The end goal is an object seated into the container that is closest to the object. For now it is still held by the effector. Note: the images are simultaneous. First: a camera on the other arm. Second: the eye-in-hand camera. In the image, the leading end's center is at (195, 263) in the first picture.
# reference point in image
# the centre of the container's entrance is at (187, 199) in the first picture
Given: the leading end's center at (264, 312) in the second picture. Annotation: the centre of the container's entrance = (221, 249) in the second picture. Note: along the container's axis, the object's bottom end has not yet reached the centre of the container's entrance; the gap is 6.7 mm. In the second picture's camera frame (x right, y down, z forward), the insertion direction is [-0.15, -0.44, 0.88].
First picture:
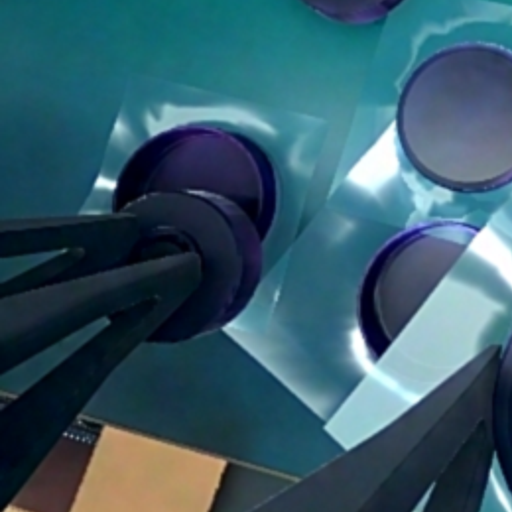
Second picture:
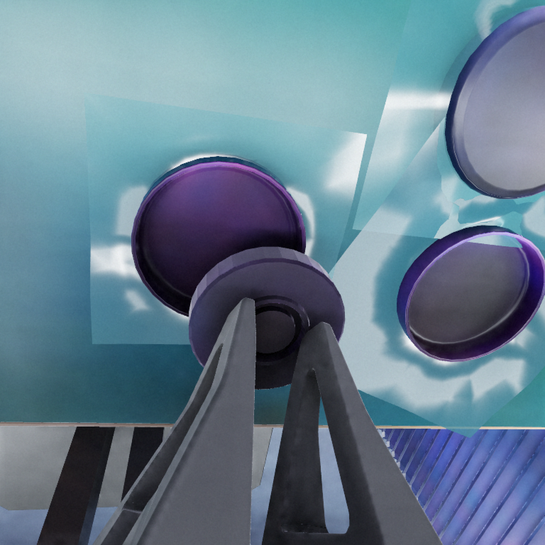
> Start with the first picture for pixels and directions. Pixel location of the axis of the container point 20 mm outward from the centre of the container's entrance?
(134, 197)

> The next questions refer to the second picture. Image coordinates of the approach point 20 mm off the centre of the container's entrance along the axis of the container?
(224, 274)

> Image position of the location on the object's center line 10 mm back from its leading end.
(268, 327)

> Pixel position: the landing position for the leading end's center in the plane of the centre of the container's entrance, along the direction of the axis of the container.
(262, 303)

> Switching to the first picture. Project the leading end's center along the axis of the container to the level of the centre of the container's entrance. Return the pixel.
(211, 261)

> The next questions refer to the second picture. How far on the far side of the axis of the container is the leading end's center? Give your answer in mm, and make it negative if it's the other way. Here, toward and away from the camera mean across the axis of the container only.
25

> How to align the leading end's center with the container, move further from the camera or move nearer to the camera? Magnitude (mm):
nearer, 25 mm

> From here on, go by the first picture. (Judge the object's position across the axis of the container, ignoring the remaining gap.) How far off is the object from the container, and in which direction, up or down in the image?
25 mm down

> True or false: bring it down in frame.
False
